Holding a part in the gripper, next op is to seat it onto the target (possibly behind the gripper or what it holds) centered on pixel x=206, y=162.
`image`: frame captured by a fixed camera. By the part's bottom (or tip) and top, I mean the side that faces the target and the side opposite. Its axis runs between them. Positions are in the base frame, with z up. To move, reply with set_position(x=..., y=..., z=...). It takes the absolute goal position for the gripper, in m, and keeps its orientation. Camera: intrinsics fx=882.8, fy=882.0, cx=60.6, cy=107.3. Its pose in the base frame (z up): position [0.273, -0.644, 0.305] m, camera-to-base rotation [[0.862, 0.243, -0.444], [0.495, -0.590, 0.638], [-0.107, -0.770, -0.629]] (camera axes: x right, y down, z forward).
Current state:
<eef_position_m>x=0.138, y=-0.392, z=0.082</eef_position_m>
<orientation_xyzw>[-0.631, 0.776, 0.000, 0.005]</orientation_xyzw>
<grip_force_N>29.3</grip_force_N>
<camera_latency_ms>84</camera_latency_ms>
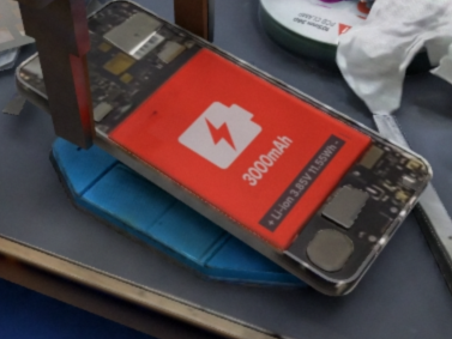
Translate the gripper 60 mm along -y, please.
set_position(x=0.138, y=-0.452, z=0.082)
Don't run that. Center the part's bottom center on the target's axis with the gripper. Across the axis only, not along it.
set_position(x=0.134, y=-0.389, z=0.082)
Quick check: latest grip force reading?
29.3 N
